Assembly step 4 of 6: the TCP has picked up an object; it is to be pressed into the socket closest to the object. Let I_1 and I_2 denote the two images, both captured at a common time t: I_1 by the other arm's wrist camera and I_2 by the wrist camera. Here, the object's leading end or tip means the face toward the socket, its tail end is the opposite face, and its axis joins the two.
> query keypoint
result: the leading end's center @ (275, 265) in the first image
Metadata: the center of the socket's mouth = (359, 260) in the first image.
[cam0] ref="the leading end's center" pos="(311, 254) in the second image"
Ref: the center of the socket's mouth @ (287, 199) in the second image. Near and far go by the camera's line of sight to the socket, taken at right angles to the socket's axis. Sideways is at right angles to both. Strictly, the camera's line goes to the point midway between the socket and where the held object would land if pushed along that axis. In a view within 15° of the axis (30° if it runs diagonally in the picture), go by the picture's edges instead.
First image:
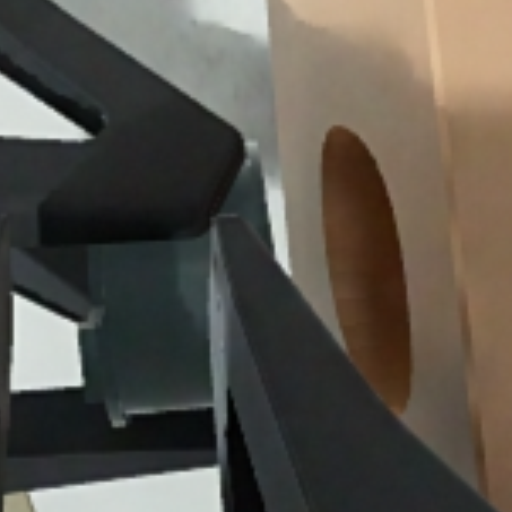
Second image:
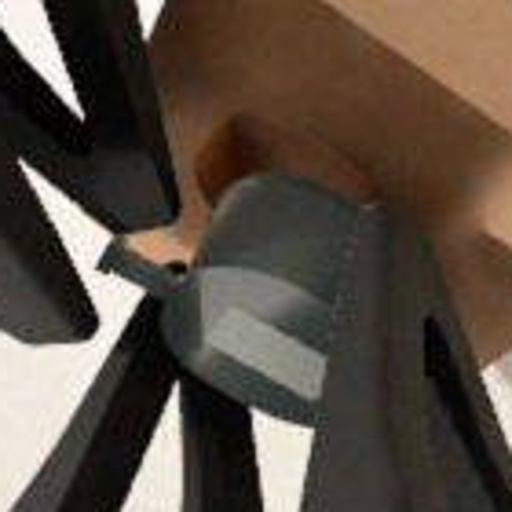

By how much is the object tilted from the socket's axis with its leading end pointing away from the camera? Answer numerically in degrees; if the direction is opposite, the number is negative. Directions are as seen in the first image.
-9
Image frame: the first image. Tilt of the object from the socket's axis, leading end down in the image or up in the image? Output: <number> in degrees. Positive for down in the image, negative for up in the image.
-1
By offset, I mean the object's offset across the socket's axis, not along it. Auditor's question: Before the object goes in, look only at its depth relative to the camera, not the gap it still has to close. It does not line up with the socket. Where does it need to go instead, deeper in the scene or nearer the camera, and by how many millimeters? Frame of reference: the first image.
Nearer the camera, 8 mm
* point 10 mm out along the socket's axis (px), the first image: (272, 267)
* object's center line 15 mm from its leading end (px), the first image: (151, 278)
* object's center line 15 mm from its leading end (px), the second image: (284, 325)
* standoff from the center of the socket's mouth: 8 mm
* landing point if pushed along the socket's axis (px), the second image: (332, 221)
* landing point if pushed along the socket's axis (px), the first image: (343, 260)
